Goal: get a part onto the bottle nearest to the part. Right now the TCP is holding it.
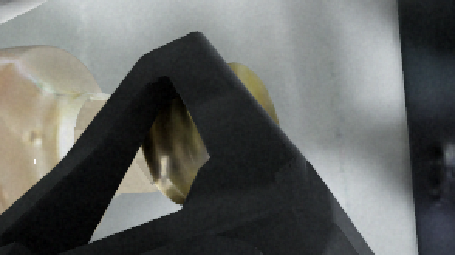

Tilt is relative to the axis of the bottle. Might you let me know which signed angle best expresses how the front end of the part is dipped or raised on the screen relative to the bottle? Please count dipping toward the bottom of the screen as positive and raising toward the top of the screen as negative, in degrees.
+7°

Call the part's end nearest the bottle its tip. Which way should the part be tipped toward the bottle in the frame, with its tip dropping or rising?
rising

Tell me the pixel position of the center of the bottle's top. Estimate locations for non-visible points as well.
(156, 142)

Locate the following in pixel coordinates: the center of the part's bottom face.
(174, 141)

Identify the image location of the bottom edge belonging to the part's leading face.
(187, 205)

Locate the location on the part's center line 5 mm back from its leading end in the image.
(195, 136)

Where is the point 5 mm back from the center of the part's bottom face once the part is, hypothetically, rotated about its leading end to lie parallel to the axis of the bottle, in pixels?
(196, 139)

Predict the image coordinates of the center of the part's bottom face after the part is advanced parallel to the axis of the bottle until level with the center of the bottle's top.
(158, 142)
